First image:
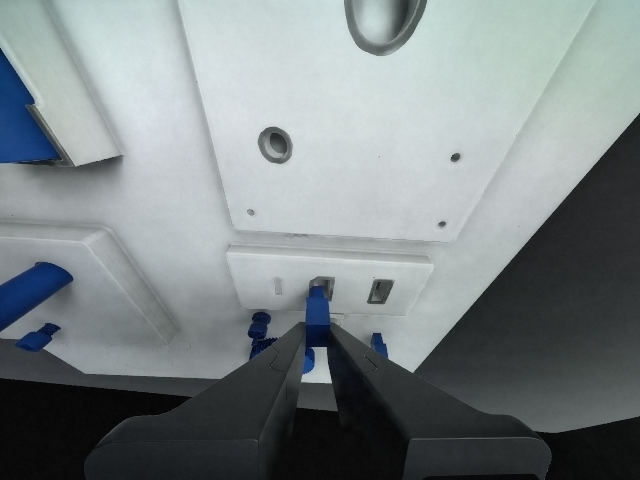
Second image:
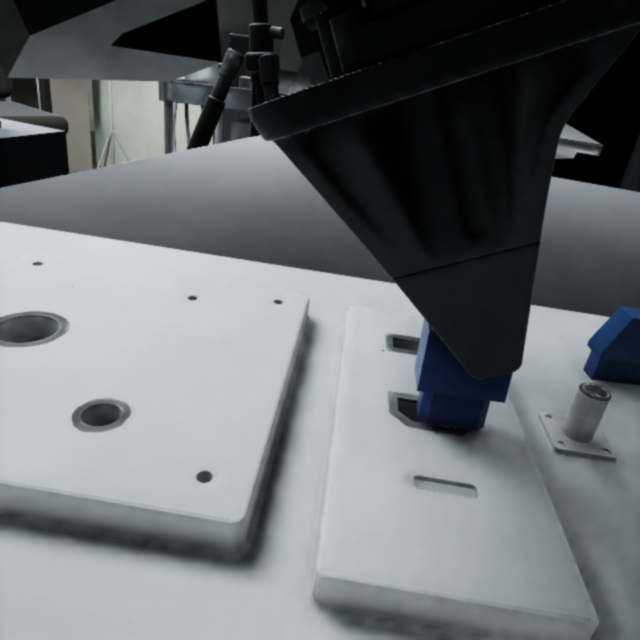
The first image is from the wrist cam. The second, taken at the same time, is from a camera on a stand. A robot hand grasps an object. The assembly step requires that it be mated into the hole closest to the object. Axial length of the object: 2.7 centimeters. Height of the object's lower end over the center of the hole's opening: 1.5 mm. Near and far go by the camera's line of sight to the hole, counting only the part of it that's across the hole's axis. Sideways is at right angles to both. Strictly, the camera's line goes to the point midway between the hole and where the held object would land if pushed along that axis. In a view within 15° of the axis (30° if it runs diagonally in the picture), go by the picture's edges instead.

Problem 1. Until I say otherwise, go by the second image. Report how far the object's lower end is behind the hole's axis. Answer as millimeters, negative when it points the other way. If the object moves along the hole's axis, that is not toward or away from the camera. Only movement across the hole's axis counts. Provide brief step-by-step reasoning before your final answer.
The second image: leading end at (449, 418), hole at (432, 413)
The first image: leading end at (315, 295), hole at (321, 289)
Let g be the gap along the axis, d the offset away from the second image's camera, and s the offset to the right in the second image
s ≈ 4.7 mm
In the second image it looks 0.1 mm out along the axis: 0.83 g + 0.55 d - 0.01 s = 0.1
In the first image it looks -3.4 mm across the axis (right is positive): 0.95 d - 0.32 s = -3.4
Solving: g = 1.5 mm, d = -2.0 mm
=> -2.0
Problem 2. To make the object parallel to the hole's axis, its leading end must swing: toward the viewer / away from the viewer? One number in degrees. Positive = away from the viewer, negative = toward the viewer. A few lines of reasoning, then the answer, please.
If it were straight, the object would be seen about 56° from end-on
It's seen about 59° from end-on
Its rear end leans 59 - 56 = 3° away from the viewer, so its leading end points toward the viewer
=> 3
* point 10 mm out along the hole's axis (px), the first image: (321, 303)
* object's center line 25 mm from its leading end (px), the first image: (316, 333)
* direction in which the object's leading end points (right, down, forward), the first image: [-0.04, -0.55, 0.83]
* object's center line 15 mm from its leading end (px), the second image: (461, 368)
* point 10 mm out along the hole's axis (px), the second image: (440, 382)
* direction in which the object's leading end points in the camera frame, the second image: [-0.10, 0.91, 0.40]
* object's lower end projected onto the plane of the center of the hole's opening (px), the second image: (448, 423)
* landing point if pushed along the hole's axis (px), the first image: (315, 293)
